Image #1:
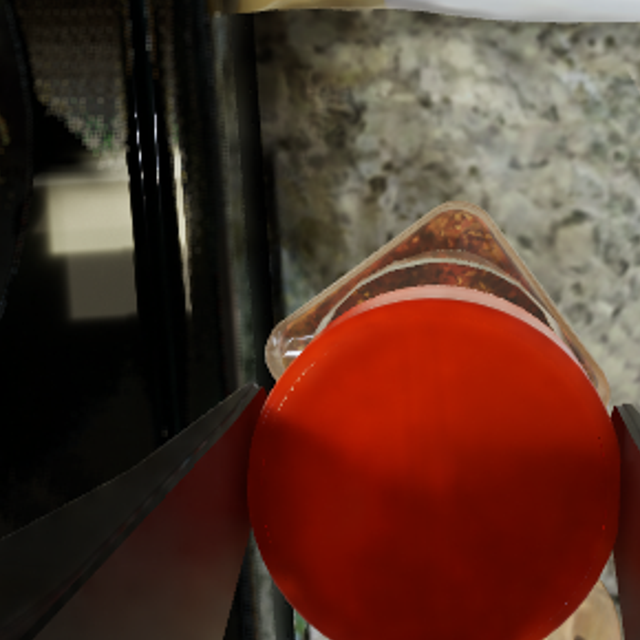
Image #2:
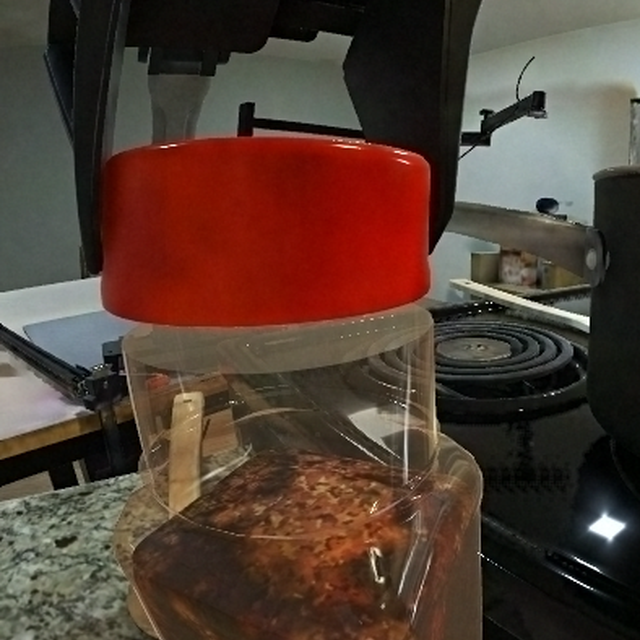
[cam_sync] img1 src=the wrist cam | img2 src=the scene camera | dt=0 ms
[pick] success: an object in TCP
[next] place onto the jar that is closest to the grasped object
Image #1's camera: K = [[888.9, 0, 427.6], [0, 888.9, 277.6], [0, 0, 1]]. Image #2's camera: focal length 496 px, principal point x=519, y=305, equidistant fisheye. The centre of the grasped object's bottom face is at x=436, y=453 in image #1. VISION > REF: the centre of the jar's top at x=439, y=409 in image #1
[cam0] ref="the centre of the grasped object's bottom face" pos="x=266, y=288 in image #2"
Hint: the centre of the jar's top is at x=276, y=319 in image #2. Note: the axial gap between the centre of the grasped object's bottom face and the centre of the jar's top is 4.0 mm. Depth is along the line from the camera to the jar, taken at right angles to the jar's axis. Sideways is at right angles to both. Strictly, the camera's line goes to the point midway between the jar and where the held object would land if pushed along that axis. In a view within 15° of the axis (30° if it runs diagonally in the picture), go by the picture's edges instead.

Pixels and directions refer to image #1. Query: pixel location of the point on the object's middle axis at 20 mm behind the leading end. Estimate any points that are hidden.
x=434, y=486
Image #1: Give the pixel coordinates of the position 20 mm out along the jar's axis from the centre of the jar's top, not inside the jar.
x=438, y=436
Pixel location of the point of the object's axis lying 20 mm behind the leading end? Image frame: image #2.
x=265, y=169
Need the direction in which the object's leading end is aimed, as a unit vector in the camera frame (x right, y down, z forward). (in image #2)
[-0.05, 0.98, 0.19]
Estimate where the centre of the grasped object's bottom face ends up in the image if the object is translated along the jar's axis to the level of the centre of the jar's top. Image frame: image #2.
x=267, y=311
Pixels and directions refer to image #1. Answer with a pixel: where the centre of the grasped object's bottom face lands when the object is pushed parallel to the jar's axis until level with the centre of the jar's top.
x=436, y=447
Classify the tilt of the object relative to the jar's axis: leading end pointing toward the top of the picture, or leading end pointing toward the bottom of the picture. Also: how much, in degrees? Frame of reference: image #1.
0 degrees
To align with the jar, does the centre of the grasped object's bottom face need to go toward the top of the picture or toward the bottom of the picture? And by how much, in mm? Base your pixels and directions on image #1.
Up, 7 mm
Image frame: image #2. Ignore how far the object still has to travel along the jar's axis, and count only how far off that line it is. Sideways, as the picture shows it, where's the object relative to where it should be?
Too far left
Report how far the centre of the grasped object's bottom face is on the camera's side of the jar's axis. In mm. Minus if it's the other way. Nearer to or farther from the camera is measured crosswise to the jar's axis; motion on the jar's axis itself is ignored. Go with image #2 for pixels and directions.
-7
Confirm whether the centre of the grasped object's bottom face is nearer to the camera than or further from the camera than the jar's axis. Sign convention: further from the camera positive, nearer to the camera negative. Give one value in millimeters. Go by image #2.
7
